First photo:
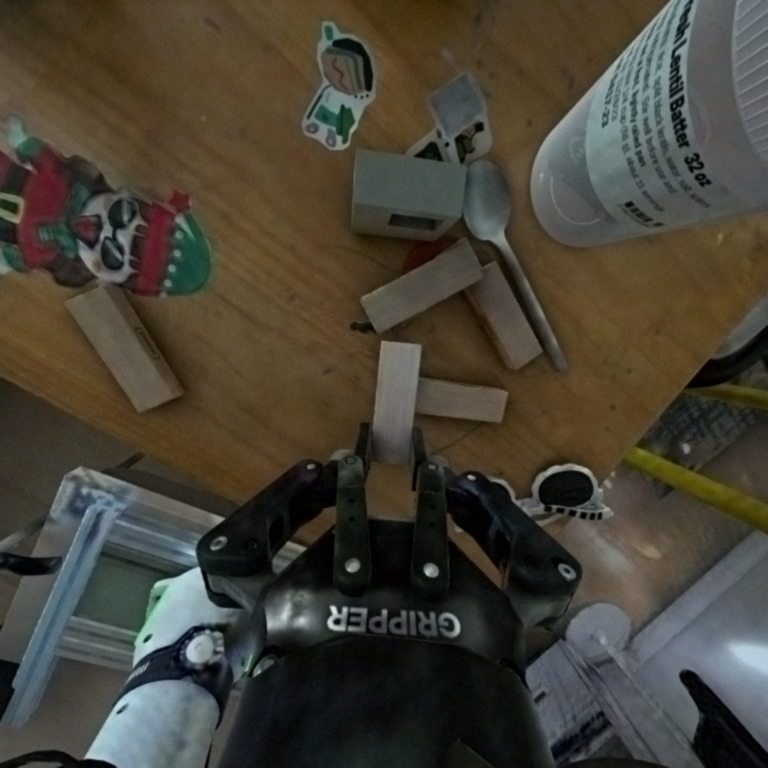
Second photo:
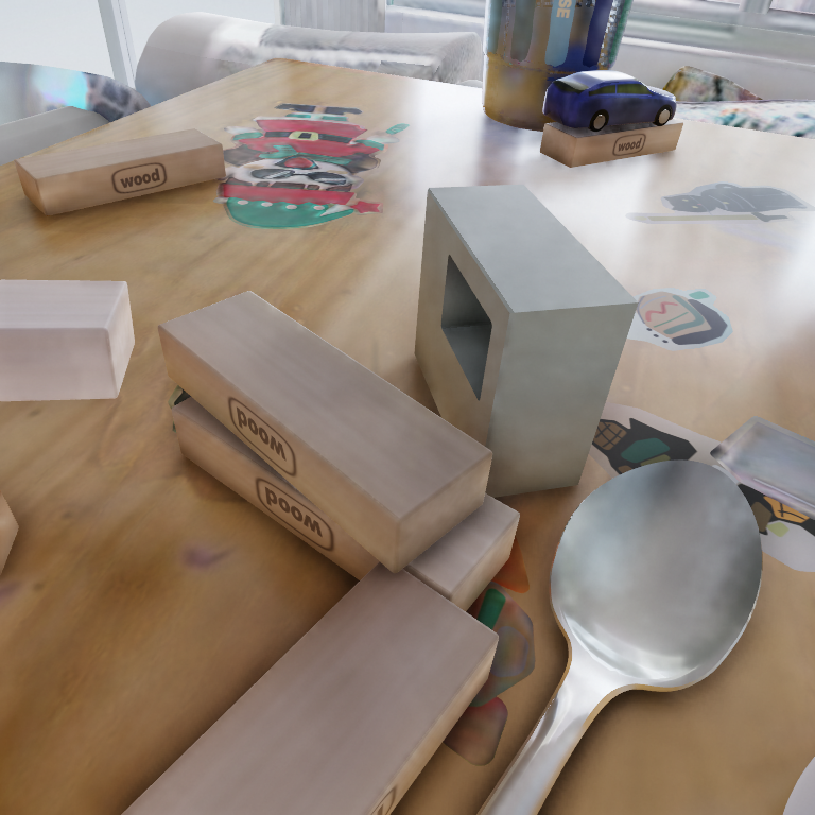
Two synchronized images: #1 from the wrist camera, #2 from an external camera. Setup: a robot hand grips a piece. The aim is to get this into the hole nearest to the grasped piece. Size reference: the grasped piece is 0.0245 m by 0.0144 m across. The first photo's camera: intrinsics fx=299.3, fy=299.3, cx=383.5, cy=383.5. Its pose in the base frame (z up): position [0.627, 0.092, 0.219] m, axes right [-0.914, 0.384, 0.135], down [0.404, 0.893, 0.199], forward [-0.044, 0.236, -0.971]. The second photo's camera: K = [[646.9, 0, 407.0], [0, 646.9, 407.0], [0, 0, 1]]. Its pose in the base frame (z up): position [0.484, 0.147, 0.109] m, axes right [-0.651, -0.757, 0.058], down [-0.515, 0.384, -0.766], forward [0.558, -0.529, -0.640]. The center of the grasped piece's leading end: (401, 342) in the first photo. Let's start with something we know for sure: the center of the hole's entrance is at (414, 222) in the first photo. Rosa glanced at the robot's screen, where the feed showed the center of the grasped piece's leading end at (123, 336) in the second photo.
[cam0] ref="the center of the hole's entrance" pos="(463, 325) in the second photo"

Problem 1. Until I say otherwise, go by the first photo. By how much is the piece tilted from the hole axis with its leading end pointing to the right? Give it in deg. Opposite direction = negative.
1
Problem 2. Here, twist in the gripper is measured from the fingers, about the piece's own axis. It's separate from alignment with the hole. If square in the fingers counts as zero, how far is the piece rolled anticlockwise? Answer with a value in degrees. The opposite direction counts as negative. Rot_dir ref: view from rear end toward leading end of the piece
0
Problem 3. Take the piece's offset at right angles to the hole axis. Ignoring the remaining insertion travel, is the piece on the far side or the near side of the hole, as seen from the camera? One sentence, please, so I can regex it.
It is on the near side.
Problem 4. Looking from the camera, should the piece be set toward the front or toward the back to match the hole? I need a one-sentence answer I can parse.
It should be set toward the back.
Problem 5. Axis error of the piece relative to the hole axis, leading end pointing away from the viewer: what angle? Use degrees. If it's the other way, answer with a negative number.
4
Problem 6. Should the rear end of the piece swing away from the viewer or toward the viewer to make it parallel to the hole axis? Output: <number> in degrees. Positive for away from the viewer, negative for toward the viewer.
4
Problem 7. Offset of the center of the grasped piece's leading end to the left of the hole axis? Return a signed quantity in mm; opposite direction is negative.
2
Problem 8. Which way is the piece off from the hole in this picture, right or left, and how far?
Left, 2 mm
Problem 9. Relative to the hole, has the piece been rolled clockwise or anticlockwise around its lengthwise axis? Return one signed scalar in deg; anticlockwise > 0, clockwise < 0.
9
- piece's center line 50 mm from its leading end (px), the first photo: (392, 421)
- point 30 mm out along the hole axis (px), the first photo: (410, 276)
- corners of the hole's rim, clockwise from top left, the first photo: (392, 213), (444, 220), (434, 231), (387, 225)
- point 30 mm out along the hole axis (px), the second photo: (326, 336)
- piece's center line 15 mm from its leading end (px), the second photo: (38, 337)
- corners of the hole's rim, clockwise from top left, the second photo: (448, 252), (492, 323), (479, 402), (440, 326)
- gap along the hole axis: 70 mm
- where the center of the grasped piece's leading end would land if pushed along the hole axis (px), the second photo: (461, 310)
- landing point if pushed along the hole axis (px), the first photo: (411, 221)
